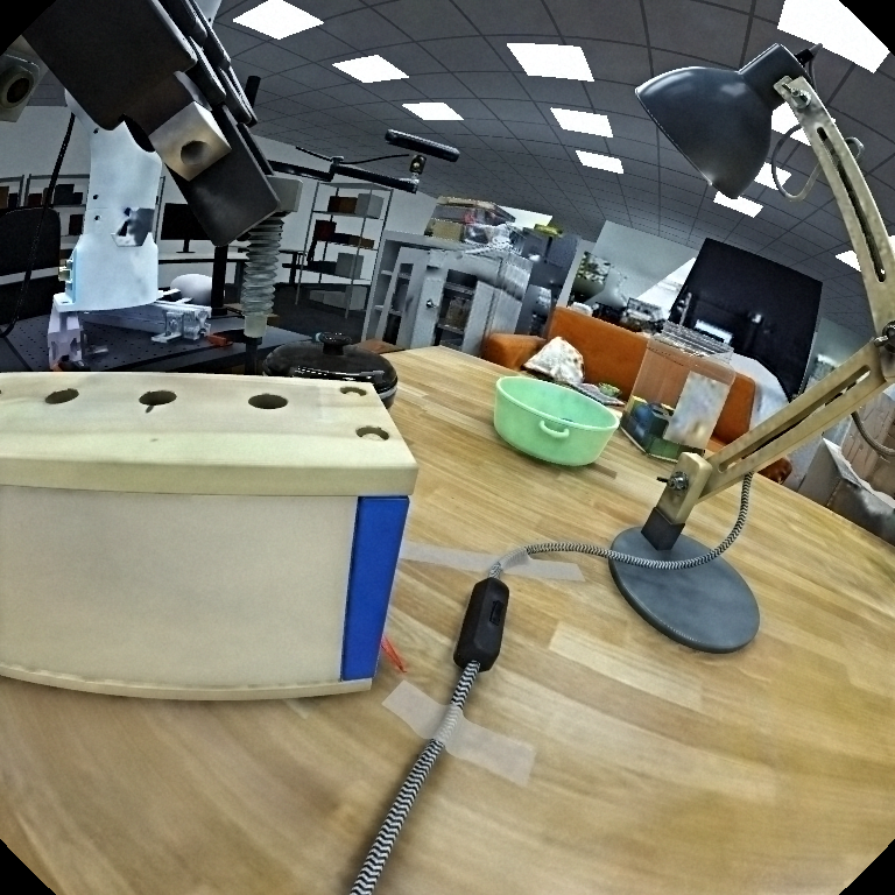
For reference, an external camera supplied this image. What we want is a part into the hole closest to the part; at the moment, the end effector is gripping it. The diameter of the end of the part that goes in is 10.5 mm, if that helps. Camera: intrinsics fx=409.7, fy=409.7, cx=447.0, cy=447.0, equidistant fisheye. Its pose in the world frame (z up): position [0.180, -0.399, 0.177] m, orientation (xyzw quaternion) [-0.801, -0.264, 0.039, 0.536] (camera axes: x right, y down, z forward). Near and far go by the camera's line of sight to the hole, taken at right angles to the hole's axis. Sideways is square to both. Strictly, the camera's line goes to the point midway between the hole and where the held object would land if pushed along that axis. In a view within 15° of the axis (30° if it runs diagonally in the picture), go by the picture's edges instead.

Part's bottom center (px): (254, 334)
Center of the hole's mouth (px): (267, 400)
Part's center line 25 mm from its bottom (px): (261, 260)
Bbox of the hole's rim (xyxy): [248, 393, 287, 408]
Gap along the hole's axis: 2.22 cm
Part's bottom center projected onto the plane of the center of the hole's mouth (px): (251, 396)
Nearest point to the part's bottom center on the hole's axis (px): (272, 338)

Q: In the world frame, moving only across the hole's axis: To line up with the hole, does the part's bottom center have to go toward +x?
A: Yes

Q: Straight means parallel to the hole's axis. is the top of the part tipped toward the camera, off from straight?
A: yes

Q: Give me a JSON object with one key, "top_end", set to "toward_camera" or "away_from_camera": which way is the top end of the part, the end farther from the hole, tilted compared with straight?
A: {"top_end": "toward_camera"}

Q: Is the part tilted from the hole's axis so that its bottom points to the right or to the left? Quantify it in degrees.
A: 1 degree right

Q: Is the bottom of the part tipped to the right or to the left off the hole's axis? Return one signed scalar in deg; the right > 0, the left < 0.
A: 1

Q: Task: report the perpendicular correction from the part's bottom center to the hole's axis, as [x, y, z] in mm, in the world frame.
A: [6.3, 2.7, 0.0]

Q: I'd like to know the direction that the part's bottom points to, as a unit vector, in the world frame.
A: [-0.03, 0.05, -1.00]

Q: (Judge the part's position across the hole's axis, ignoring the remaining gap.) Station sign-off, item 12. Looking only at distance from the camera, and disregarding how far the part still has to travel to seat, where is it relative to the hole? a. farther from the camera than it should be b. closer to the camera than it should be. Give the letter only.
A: a
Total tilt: 3 degrees
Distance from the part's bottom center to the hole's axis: 0.69 cm
